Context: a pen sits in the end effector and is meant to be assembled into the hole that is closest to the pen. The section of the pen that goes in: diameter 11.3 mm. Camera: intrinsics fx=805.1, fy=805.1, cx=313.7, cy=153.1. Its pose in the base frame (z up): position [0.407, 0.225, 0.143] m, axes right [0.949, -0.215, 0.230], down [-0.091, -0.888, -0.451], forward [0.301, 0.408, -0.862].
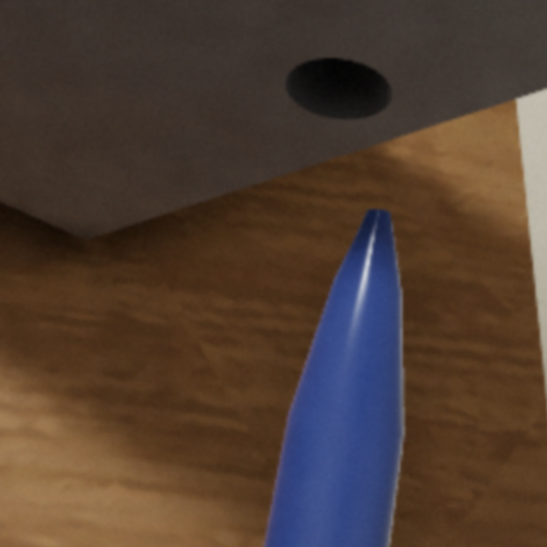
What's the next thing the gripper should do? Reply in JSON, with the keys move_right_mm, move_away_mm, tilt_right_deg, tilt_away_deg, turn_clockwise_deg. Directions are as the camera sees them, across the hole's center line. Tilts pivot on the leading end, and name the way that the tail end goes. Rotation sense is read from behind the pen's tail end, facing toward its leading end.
{"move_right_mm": -6.0, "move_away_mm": 2.6, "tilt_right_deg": 3, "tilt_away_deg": -13, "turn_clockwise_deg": 0}
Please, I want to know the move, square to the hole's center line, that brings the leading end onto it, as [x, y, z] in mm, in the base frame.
[-4.9, 1.8, -3.9]
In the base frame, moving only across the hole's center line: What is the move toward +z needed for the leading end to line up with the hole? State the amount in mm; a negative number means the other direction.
-3.9
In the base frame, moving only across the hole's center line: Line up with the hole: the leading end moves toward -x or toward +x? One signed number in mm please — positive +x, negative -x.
-4.9
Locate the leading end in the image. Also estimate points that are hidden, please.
(379, 211)
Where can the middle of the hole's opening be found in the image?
(338, 90)
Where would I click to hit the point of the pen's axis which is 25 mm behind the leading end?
(338, 468)
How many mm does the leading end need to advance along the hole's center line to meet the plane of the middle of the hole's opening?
16.0 mm
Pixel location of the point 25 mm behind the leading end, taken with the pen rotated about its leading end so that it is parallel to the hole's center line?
(353, 468)
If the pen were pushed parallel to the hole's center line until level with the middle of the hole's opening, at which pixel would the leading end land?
(392, 83)
